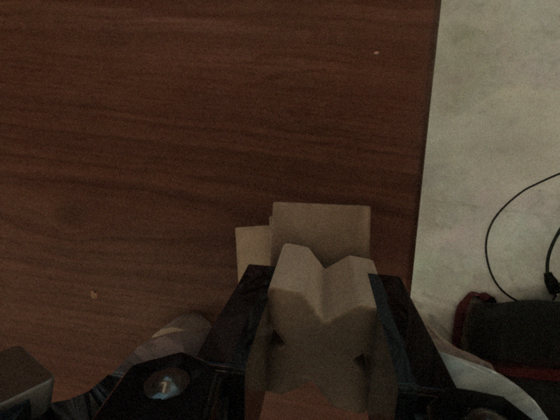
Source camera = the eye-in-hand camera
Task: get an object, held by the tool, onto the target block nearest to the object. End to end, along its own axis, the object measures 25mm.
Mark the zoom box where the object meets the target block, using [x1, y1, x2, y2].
[150, 160, 410, 420]
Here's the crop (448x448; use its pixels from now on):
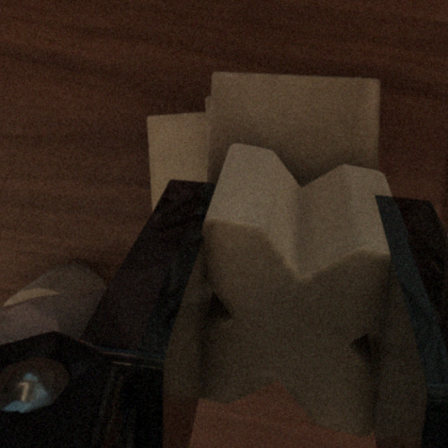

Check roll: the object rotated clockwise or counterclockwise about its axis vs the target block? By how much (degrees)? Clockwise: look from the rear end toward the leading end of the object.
Clockwise, 8.1°

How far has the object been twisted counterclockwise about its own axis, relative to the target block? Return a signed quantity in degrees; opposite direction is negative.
-8.1

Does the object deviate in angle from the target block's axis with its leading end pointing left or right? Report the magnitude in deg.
Right, 3.9°

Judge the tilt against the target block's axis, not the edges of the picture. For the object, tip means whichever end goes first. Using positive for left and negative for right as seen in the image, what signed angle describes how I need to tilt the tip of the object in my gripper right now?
3.9°

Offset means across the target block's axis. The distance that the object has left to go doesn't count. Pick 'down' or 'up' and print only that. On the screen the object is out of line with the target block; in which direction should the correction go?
up

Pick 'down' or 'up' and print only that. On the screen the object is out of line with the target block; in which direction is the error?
down

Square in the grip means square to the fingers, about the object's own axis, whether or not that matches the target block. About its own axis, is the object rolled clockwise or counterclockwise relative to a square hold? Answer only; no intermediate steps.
Clockwise

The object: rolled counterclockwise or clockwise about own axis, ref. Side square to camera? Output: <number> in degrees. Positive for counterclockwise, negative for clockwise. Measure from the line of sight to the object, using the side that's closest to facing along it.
-9.3

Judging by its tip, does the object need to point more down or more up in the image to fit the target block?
down

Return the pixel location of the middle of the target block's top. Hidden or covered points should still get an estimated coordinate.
(292, 158)

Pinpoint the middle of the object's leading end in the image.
(292, 227)

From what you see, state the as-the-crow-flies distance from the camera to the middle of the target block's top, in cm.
9.9 cm

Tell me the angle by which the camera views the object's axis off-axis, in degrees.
27.4°

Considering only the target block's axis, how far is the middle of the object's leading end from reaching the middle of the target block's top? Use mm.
Hard to tell when looking along the axis: roughly 0 to 10 mm. A look from the side would settle it.

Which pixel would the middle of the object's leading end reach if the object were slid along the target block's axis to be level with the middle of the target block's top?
(290, 218)

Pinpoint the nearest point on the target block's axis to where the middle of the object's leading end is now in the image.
(295, 162)
